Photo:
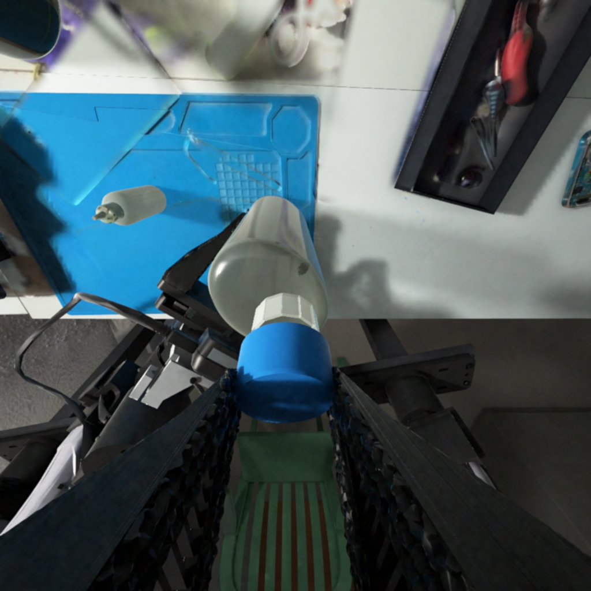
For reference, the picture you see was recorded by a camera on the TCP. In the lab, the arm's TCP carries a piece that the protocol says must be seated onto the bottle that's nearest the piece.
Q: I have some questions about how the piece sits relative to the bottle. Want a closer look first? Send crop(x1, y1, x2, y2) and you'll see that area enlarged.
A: crop(210, 270, 360, 420)
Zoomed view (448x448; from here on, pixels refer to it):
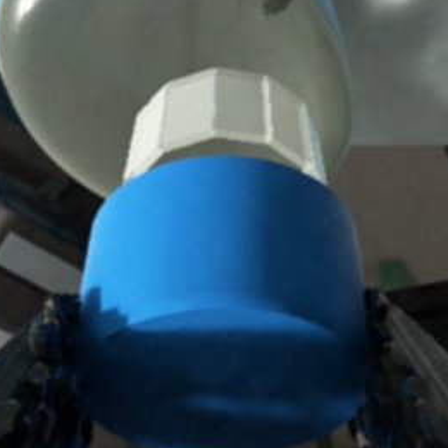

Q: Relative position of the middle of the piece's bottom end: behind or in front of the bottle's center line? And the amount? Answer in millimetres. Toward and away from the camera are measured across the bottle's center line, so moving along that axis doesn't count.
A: 0.0 mm

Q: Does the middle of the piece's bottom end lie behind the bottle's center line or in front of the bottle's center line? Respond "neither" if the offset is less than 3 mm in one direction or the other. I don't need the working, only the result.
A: neither

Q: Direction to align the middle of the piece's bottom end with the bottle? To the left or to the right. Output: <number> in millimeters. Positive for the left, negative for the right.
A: +0.1

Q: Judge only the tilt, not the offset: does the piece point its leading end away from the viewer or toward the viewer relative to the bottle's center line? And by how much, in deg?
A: Toward, 10°
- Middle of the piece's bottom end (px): (224, 247)
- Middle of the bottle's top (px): (224, 217)
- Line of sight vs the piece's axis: 53°
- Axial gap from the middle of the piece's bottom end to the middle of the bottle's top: 6.6 mm
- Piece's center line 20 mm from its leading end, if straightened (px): (223, 364)
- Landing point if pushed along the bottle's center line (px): (225, 217)
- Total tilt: 10°
